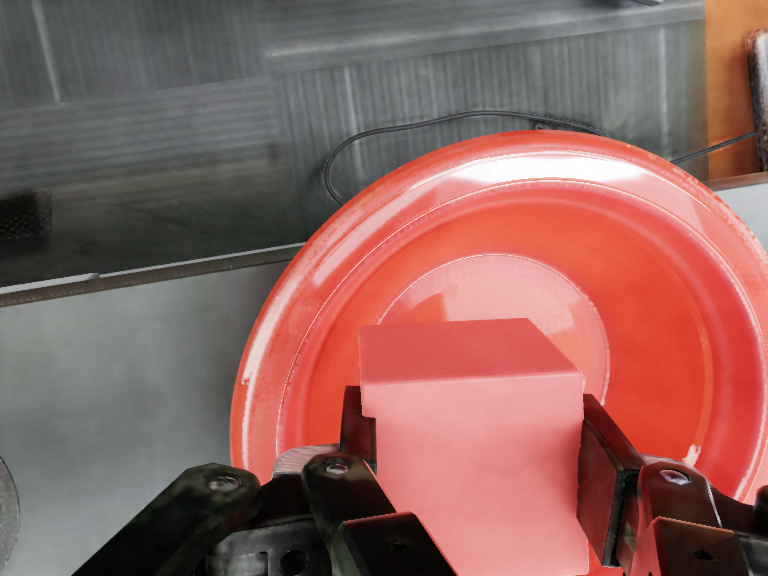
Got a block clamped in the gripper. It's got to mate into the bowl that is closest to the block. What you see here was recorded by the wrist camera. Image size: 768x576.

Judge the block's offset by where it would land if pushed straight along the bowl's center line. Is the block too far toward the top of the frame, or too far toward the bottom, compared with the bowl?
Too far toward the top

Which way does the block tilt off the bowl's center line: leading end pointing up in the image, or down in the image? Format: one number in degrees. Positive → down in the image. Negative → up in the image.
+4

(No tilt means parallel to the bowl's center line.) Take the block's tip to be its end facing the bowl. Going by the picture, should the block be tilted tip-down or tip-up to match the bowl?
tip-up

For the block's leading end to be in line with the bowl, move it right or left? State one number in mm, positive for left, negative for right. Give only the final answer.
-28.2

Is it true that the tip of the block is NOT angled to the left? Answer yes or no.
yes

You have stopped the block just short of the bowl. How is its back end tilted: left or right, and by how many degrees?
Left, 6°

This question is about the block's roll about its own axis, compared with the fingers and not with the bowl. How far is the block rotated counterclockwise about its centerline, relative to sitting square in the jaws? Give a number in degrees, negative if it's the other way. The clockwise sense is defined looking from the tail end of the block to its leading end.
+5
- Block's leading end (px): (448, 402)
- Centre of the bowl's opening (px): (534, 437)
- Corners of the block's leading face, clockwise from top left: (358, 325), (533, 316), (534, 476), (365, 485)
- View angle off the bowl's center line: 32°
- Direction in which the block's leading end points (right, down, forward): [-0.04, -0.16, 0.99]
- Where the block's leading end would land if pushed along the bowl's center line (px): (442, 392)
